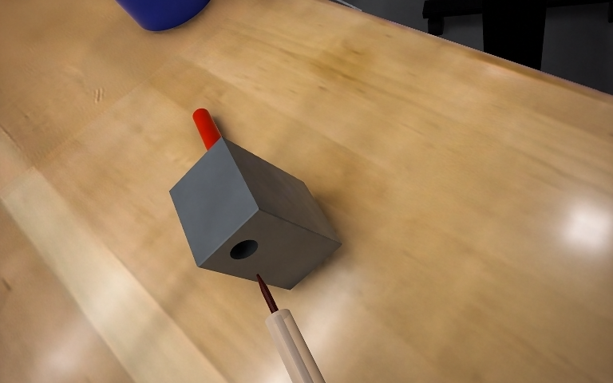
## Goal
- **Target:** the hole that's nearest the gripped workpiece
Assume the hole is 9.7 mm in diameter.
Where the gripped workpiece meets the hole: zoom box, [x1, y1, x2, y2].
[160, 200, 300, 340]
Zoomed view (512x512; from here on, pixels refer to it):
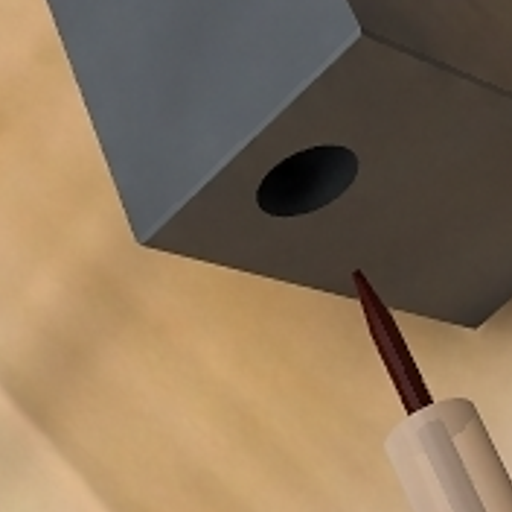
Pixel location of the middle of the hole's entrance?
(308, 181)
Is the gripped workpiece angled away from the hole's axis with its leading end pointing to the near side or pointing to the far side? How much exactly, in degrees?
0°
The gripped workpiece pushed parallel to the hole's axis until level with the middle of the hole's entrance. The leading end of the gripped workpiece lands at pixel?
(317, 187)
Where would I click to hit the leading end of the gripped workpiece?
(356, 272)
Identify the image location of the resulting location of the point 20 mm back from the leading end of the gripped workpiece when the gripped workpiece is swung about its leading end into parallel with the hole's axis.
(447, 471)
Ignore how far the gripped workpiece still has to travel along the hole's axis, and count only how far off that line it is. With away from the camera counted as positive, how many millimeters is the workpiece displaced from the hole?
1.5 mm
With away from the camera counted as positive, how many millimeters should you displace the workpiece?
-1.5 mm
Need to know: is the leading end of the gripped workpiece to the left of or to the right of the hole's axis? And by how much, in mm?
Right, 0.5 mm
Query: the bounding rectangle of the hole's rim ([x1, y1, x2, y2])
[256, 145, 358, 216]
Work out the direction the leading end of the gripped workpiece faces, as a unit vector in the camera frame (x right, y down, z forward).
[-0.43, -0.69, 0.58]
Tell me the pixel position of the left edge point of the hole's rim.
(258, 205)
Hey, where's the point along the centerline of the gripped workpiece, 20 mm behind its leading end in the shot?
(449, 470)
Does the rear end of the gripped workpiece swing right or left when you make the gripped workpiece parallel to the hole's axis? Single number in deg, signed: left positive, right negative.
1
